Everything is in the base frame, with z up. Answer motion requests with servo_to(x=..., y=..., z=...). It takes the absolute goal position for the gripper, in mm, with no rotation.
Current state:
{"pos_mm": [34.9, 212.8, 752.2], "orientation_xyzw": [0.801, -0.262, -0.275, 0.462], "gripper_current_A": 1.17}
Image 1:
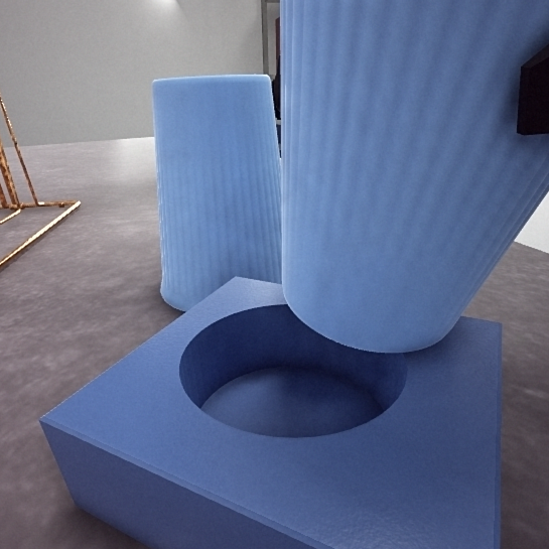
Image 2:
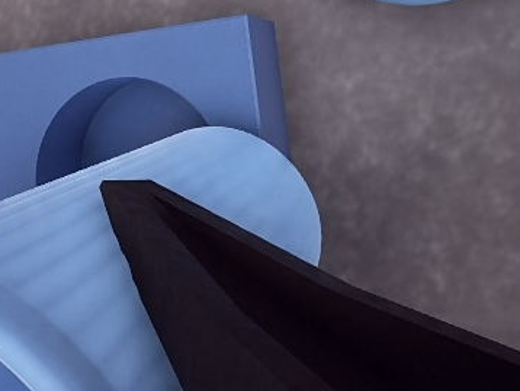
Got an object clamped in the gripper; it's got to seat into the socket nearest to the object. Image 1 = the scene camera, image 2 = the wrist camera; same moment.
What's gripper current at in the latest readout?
1.17 A
